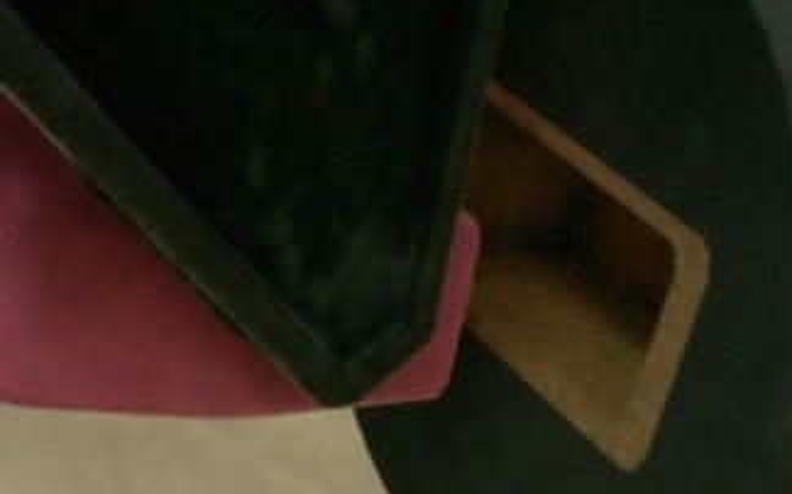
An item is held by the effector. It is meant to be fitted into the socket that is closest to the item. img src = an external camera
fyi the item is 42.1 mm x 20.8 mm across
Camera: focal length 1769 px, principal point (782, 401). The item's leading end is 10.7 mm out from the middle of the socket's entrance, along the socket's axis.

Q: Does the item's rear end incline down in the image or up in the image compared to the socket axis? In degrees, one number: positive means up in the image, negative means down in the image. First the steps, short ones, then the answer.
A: Leading end at (367, 226)
30 mm back along its center line: (87, 233)
If it were straight, that would be at (91, 222)
The difference has a component of 10.8 px down in the image
At about 10.61 px/mm, that's 10.8 / 10.61 = 1.0 mm
Its rear end leans asin(1.0 / 30) = 2° that way, so its leading end points up in the image
Final answer: -2

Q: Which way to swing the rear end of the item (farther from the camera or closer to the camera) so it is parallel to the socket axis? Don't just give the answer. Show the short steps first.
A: If it were straight, the item would be seen about 58° from end-on
It's seen about 59° from end-on
Its rear end leans 59 - 58 = 1° farther from the camera, so its leading end points closer to the camera
Final answer: closer

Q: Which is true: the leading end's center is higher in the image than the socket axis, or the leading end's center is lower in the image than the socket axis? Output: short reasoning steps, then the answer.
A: Leading end at (367, 226), socket at (530, 247)
Gap along the axis ≈ 10.7 mm
Pushed straight in, it lands at (450, 227)
Its miss has a component of 18.8 px up in the image
Scale that way ≈ 9.29 px/mm
Offset = 18.8 / 9.29 = 2.0 mm
Final answer: higher

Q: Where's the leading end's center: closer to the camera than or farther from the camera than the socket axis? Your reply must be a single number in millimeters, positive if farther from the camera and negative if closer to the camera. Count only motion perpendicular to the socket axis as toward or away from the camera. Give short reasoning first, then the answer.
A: Leading end at (367, 226), socket at (530, 247)
Gap along the axis ≈ 10.7 mm
Pushed straight in, it lands at (450, 227)
Its miss has a component of 79.0 px farther from the camera
Scale that way ≈ 5.51 px/mm
Offset = 79.0 / 5.51 = 14.3 mm
Final answer: 14.3

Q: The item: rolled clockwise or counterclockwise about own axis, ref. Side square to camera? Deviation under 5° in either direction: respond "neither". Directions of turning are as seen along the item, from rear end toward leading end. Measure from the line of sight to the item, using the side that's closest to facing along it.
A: clockwise
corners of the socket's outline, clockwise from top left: (450, 70), (682, 249), (617, 440), (402, 245)
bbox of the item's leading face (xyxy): [263, 64, 490, 403]
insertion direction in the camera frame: [0.70, -0.06, 0.71]
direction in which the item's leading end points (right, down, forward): [0.72, -0.09, 0.68]
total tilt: 3°
